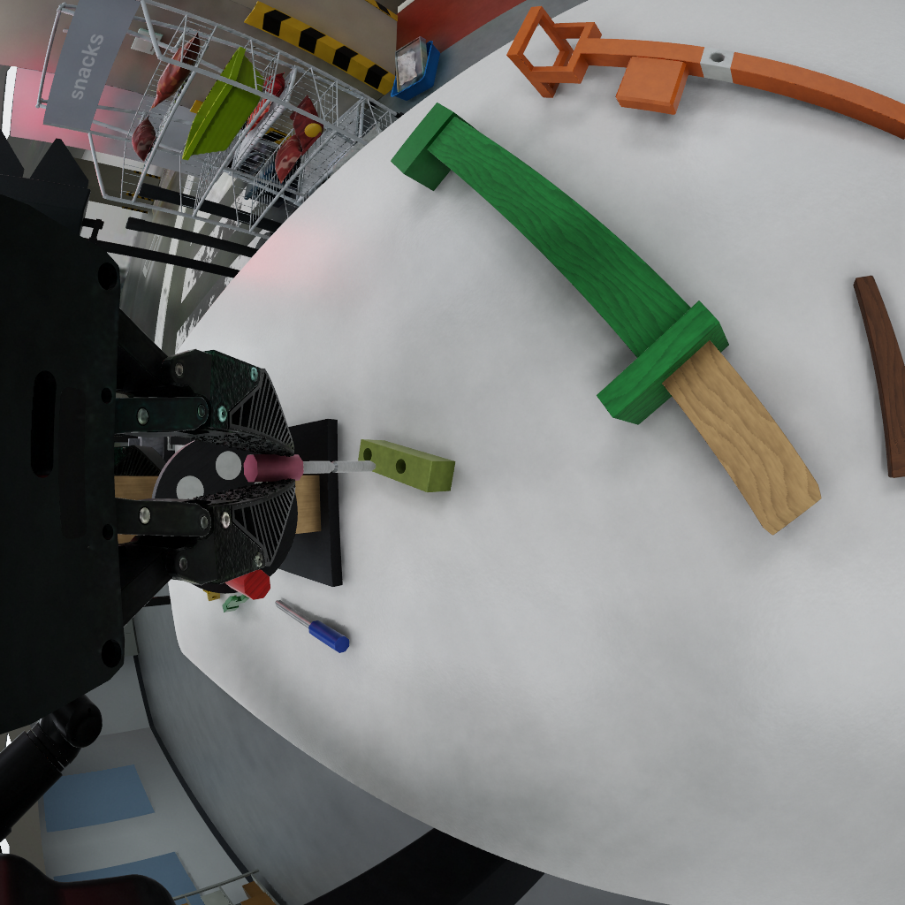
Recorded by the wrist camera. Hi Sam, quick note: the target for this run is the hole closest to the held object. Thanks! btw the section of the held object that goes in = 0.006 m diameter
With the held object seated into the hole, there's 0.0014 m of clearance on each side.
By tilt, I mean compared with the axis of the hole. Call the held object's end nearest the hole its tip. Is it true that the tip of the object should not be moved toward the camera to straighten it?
No
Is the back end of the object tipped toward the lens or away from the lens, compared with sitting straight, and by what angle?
Toward the lens, 9°
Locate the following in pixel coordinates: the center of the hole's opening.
[400, 466]
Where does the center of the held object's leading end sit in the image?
[374, 466]
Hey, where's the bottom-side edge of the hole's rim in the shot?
[400, 473]
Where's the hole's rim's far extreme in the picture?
[395, 466]
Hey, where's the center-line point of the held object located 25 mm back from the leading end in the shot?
[341, 466]
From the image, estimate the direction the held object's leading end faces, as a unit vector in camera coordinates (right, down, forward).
[0.53, 0.01, 0.85]
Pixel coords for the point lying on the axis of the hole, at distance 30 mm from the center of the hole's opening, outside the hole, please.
[360, 466]
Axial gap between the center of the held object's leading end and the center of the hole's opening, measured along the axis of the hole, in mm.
20 mm
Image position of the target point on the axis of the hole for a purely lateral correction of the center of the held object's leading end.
[374, 466]
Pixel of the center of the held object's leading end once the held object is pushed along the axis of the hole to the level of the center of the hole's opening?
[400, 466]
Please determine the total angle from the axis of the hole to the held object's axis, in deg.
9
